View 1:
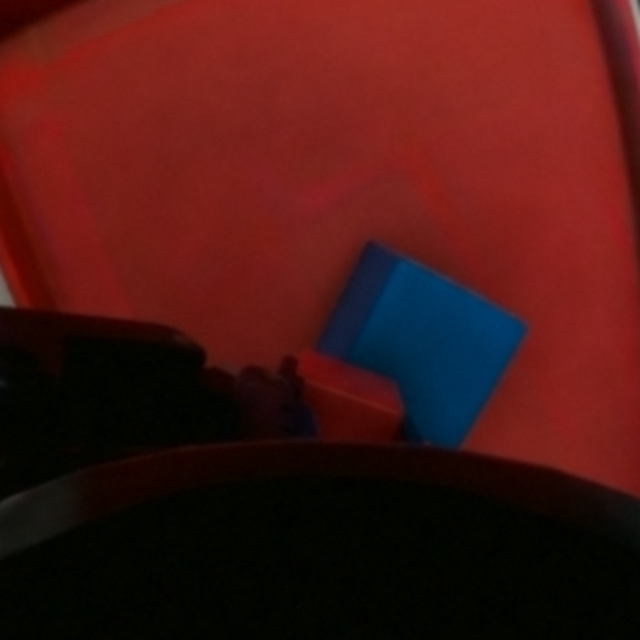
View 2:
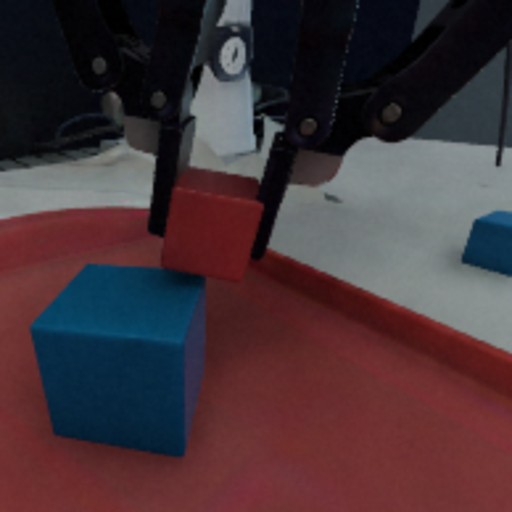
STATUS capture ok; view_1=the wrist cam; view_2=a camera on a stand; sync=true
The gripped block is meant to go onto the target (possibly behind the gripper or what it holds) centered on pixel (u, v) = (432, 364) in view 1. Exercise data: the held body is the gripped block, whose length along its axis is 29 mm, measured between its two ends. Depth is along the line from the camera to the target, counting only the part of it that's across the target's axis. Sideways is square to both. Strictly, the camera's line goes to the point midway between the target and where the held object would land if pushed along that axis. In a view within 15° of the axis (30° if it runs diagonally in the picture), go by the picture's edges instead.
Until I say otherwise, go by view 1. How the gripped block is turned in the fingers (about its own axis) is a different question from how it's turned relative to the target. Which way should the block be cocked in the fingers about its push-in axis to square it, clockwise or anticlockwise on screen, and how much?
clockwise, 8°

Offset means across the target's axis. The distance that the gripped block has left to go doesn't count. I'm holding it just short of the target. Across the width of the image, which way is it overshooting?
To the left.

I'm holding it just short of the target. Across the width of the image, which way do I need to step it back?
To the right.

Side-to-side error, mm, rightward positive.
-32.5 mm

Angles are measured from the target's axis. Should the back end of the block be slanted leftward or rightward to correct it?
It should be slanted rightward.

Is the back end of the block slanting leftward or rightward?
It slants leftward.

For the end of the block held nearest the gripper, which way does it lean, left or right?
left

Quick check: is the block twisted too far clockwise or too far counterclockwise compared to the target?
counterclockwise

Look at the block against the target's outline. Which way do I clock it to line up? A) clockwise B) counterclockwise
A

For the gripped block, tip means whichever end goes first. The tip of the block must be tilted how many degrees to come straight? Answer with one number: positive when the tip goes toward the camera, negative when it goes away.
+10°
